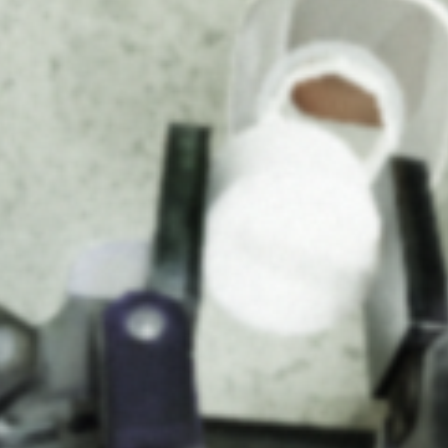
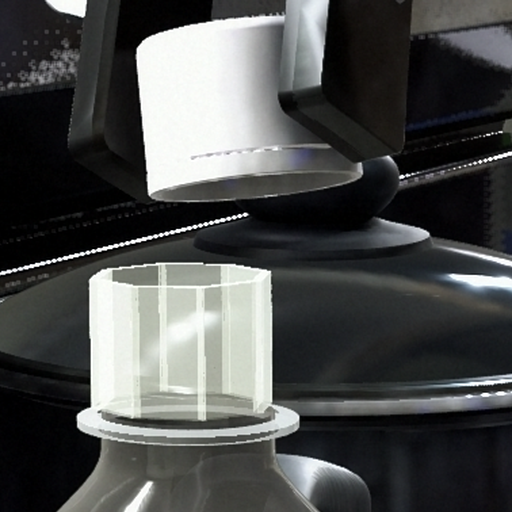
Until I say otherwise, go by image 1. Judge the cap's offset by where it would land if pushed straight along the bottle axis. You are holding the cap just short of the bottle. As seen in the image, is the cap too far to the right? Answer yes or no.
No
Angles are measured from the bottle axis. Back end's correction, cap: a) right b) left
b
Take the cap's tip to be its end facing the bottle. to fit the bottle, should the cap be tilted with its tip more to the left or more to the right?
right
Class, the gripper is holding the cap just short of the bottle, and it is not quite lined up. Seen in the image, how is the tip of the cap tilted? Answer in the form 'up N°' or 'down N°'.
up 8°
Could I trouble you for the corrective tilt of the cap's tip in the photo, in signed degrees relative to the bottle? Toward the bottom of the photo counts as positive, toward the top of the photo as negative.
+8°
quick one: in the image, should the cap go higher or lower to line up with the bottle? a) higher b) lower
a
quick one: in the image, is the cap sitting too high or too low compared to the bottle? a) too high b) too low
b
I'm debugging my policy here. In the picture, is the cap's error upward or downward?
Downward
